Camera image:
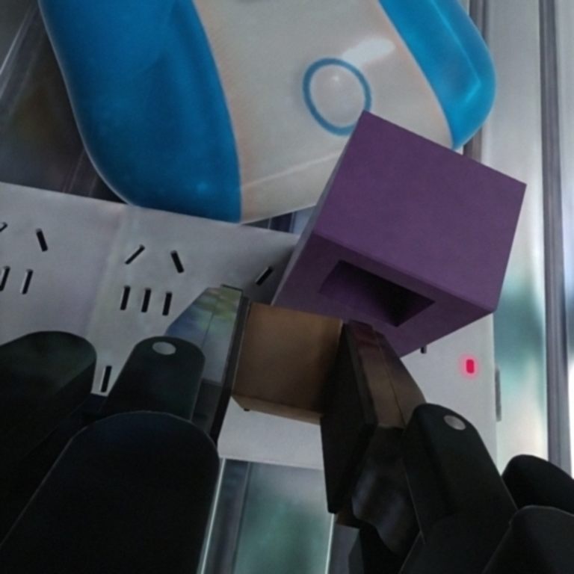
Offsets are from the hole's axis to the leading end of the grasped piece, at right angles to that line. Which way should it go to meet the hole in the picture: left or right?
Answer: Right
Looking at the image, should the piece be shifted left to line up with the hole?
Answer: No
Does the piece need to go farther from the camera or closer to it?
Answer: Closer to the camera, by 6.2 mm.
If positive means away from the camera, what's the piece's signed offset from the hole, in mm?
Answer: +6.2 mm
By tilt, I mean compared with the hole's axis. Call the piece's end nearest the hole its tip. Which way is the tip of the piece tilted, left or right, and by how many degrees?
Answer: Left, 9 degrees
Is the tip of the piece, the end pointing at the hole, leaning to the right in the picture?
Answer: No
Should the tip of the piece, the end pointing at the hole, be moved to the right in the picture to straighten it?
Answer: Yes
